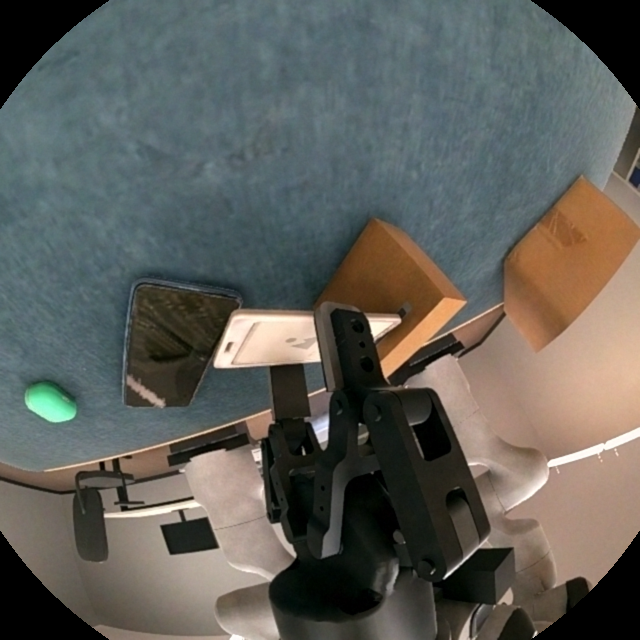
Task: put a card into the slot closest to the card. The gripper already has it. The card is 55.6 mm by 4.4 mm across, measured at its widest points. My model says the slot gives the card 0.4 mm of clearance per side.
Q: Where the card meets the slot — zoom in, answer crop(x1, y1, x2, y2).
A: crop(140, 160, 450, 470)
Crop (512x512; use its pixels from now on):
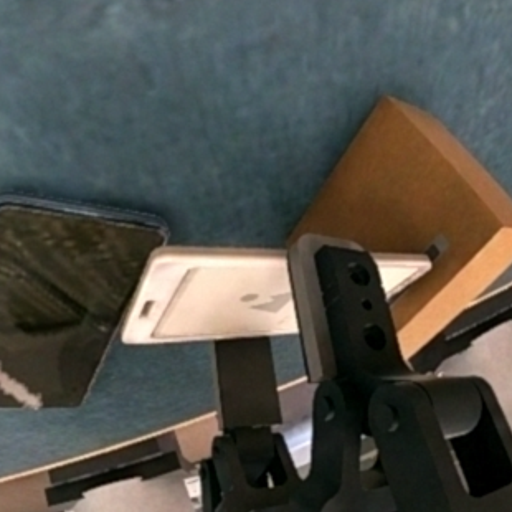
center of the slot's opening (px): (391, 296)
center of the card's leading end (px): (384, 295)
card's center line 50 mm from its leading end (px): (270, 300)
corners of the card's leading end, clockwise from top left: (344, 318), (429, 255), (434, 266), (347, 327)
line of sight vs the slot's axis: 41°
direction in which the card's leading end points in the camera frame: [0.84, 0.01, 0.54]
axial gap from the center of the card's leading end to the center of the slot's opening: 3 mm
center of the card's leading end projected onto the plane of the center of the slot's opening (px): (389, 295)
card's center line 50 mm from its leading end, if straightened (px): (276, 301)

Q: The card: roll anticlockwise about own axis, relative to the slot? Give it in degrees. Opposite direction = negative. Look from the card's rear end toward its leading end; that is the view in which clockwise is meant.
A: -12

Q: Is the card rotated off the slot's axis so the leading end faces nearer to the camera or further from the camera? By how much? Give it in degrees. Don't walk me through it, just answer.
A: nearer, 4°
